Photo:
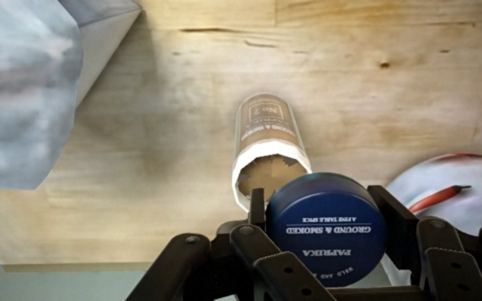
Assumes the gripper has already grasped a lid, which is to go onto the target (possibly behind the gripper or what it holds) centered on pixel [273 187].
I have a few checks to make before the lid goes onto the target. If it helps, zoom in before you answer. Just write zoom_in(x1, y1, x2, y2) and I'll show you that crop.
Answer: zoom_in(190, 11, 480, 301)
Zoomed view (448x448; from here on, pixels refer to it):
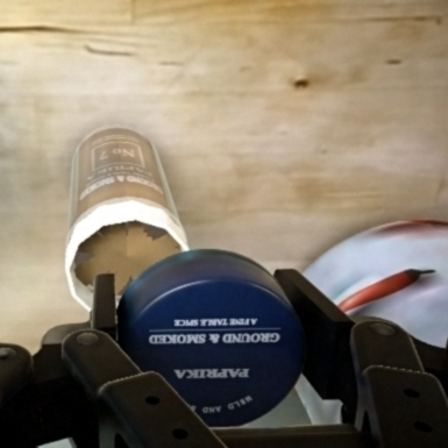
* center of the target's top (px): (129, 272)
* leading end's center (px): (200, 327)
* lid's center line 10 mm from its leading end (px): (207, 347)
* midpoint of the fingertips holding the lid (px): (192, 295)
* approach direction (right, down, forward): [0.00, -0.45, 0.89]
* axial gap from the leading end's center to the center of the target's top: 34.9 mm
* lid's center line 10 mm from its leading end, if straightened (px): (207, 350)
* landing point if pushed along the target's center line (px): (180, 263)

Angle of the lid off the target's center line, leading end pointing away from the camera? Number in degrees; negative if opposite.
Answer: 5

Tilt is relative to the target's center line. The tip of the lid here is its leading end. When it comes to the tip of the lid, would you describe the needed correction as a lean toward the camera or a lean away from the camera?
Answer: Toward
